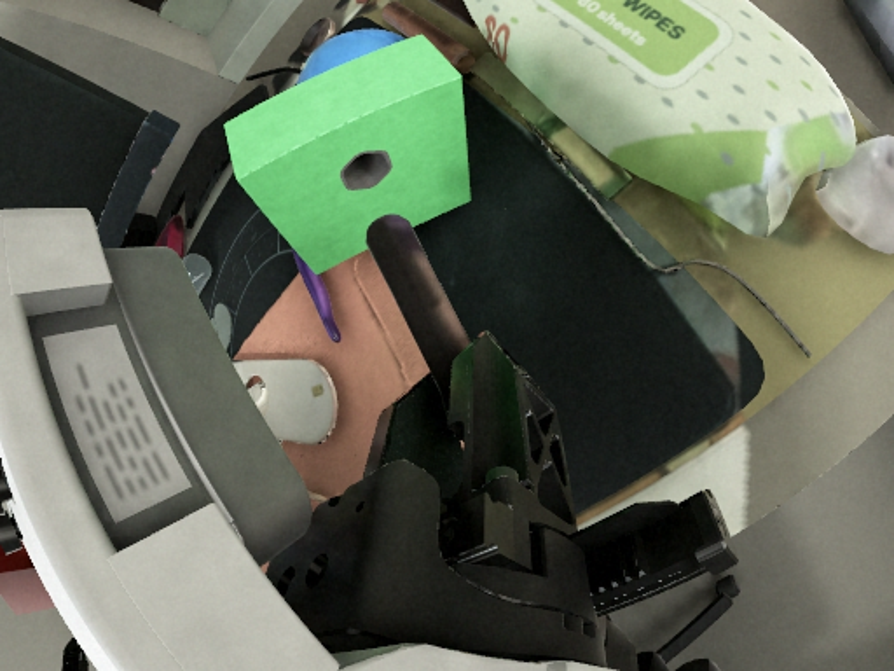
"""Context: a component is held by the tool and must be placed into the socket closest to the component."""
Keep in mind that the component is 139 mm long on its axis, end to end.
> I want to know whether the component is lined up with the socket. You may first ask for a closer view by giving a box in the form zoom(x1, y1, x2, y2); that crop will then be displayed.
zoom(210, 80, 540, 410)
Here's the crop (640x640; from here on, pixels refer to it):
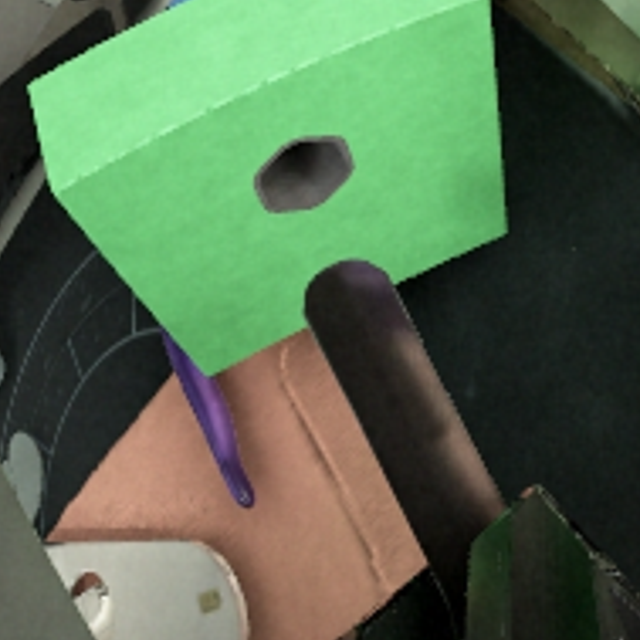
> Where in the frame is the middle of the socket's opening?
(304, 175)
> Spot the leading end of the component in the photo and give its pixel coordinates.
(339, 283)
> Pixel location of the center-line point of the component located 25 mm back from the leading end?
(386, 376)
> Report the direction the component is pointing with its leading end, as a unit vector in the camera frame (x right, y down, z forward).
[-0.42, -0.82, 0.40]
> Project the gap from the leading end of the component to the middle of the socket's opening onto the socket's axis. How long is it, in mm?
30.5 mm
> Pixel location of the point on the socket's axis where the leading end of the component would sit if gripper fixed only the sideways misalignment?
(357, 274)
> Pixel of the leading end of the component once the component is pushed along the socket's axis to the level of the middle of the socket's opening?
(288, 183)
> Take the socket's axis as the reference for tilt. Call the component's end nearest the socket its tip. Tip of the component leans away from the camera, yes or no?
Yes
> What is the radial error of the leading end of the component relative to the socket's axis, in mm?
3.9
